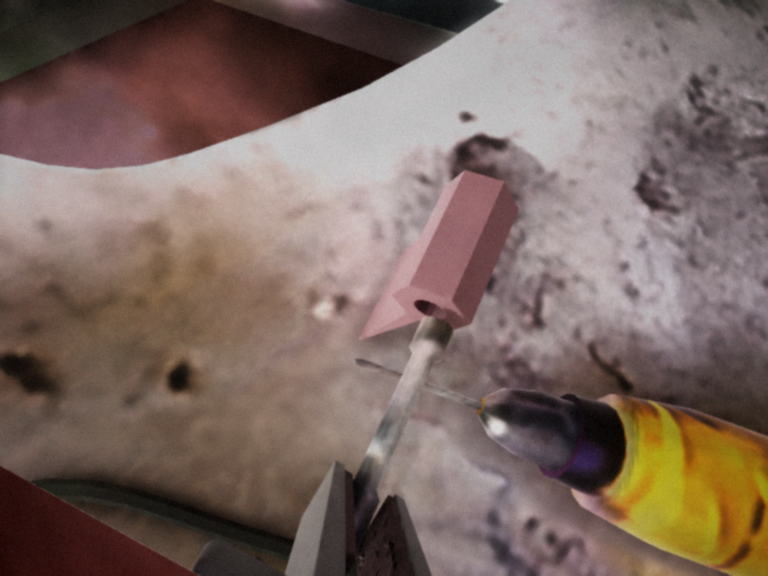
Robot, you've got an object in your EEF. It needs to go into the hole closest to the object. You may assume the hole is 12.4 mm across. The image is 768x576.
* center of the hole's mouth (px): (430, 309)
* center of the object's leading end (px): (437, 325)
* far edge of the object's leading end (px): (435, 331)
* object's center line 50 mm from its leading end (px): (377, 459)
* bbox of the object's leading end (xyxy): [422, 316, 453, 334]
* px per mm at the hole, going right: 2.8
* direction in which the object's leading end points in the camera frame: [0.42, -0.81, 0.41]

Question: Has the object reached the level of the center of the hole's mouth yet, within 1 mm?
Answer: no
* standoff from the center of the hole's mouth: 5.7 mm
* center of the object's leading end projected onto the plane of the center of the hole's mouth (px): (443, 311)
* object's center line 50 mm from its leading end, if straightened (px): (378, 460)
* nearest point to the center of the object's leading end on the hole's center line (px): (423, 323)

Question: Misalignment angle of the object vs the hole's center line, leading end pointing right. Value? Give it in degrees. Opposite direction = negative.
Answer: 0.4

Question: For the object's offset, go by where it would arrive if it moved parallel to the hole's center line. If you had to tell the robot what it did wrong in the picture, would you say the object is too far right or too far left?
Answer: I'd say it's too far right.

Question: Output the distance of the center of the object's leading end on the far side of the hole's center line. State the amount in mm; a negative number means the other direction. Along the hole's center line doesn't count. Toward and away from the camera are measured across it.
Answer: -3.2
